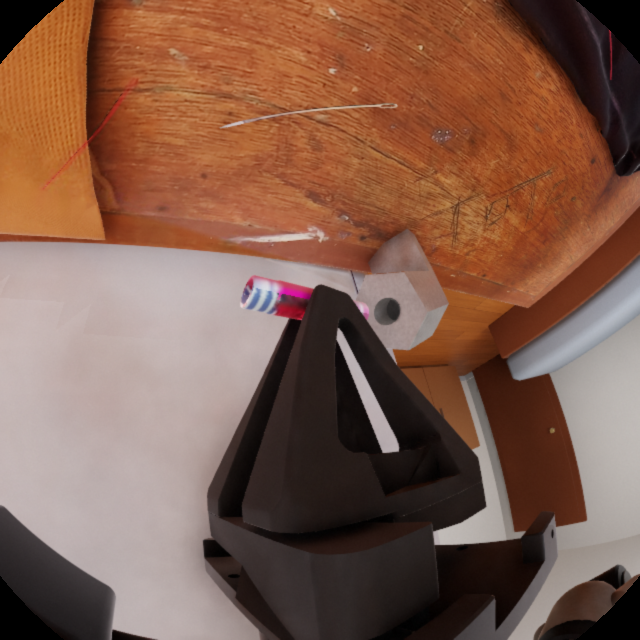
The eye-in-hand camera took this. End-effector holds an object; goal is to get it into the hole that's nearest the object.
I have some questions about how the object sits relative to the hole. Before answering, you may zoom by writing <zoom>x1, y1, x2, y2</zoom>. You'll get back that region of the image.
<zoom>200, 190, 450, 440</zoom>
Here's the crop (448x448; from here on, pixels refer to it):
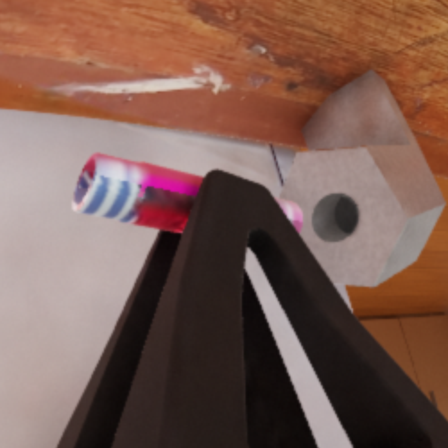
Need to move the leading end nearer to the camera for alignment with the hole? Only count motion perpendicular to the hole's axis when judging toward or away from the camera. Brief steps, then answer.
Leading end at (285,225), hole at (334,217)
Gap along the axis ≈ 29.8 mm
Pushed straight in, it lands at (343,210)
Its miss has a component of 9.9 px nearer to the camera
Scale that way ≈ 3.05 px/mm
Offset = 9.9 / 3.05 = 3.2 mm
Final answer: No
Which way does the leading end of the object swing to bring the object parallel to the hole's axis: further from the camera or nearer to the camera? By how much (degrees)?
Further, 11°
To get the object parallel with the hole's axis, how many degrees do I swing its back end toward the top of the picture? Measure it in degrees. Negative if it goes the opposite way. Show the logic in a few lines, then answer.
Leading end at (285,225)
50 mm back along its center line: (83,181)
If it were straight, that would be at (115,270)
The difference has a component of 99.4 px toward the top of the picture
At about 5.72 px/mm, that's 99.4 / 5.72 = 17.4 mm
Its back end leans asin(17.4 / 50) = 20° that way, so its leading end points toward the bottom of the picture
Final answer: -20
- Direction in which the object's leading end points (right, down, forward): [0.82, 0.16, 0.55]
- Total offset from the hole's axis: 3.5 mm
